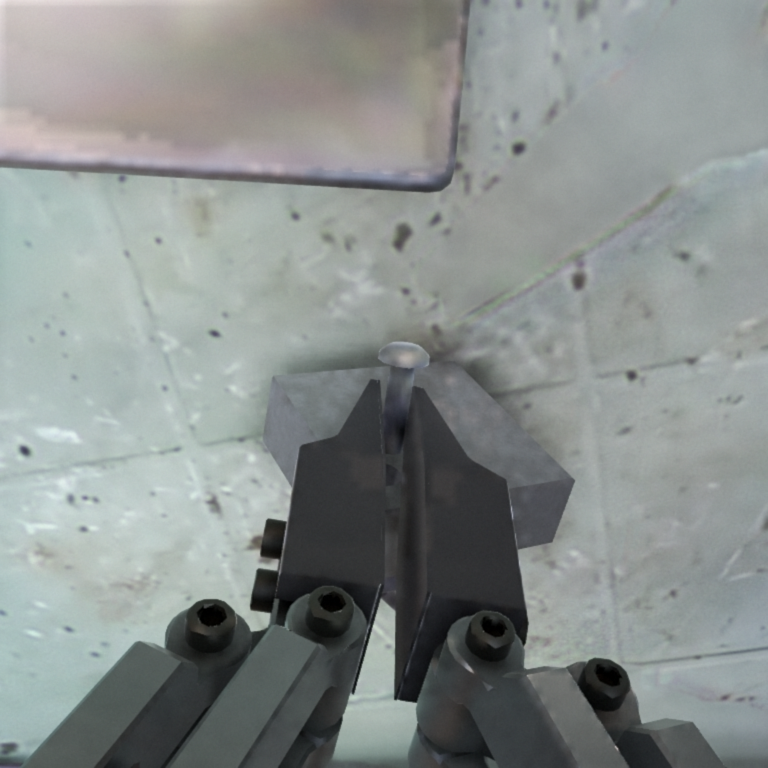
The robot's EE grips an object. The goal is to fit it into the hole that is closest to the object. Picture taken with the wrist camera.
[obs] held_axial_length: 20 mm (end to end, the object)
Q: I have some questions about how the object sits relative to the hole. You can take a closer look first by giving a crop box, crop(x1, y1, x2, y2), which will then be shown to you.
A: crop(290, 320, 540, 570)
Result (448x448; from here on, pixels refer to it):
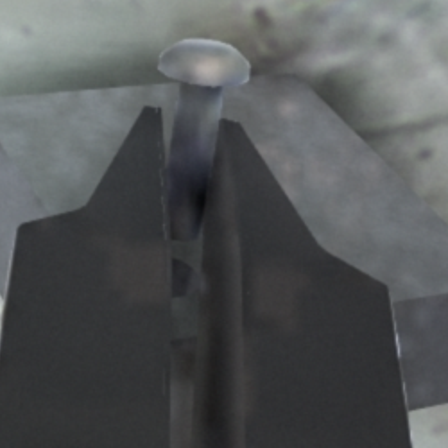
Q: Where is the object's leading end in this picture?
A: [179, 232]
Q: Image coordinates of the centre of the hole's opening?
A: [166, 276]
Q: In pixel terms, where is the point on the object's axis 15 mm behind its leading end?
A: [200, 96]
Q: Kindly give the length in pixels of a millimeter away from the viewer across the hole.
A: 5.7
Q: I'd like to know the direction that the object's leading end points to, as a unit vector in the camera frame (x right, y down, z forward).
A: [-0.13, 0.93, 0.35]
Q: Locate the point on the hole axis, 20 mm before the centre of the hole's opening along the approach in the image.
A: [206, 107]
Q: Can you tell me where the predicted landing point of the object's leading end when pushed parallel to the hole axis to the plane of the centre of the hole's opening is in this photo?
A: [175, 249]
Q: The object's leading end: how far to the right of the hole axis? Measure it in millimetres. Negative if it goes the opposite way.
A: +0.3
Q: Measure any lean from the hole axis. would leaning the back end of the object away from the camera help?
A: no
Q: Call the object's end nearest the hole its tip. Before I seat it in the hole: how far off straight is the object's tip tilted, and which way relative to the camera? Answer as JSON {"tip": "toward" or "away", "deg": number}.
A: {"tip": "toward", "deg": 9}
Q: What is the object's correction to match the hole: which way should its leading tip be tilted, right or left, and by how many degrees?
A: Left, 4 degrees
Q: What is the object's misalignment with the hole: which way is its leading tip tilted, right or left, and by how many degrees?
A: Right, 4 degrees
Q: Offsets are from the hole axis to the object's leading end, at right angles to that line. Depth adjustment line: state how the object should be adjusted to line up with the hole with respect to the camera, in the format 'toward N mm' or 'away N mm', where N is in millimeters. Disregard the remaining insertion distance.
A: toward 5.2 mm
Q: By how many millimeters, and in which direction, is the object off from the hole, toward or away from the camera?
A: 5.2 mm away from the camera
